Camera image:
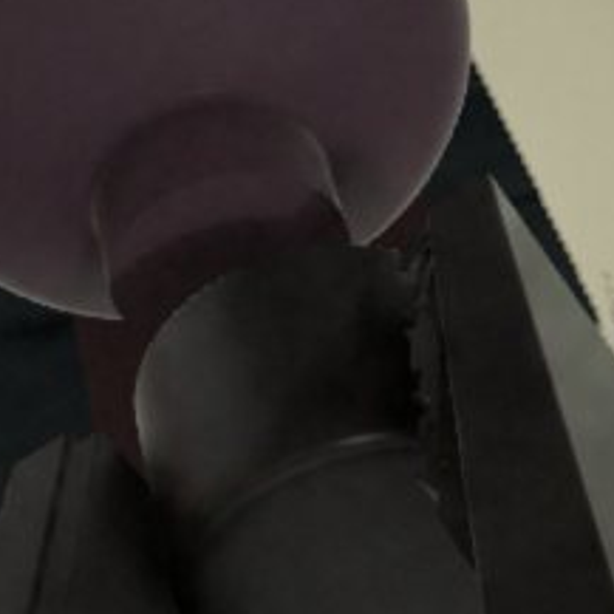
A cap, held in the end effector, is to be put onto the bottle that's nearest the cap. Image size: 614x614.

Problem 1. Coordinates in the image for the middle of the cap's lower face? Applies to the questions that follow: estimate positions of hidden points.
[312, 377]
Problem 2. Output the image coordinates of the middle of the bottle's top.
[231, 266]
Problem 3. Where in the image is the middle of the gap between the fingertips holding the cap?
[332, 441]
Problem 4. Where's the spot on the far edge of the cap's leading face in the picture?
[342, 488]
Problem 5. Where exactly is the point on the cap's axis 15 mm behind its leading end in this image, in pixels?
[346, 495]
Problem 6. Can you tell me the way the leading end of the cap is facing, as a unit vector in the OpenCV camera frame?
[-0.22, -0.68, 0.70]
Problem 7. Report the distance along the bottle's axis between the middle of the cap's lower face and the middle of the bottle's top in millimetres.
23.0 mm
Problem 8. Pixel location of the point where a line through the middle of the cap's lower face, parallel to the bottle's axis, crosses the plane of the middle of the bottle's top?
[263, 216]
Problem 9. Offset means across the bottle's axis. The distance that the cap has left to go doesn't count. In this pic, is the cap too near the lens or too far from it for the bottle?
Too near
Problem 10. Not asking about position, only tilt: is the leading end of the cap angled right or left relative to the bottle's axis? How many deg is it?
1 degree right
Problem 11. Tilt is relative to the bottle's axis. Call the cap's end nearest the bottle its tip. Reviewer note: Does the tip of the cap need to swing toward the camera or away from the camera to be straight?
The tip needs to swing 2° toward the camera.
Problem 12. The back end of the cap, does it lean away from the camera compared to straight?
No
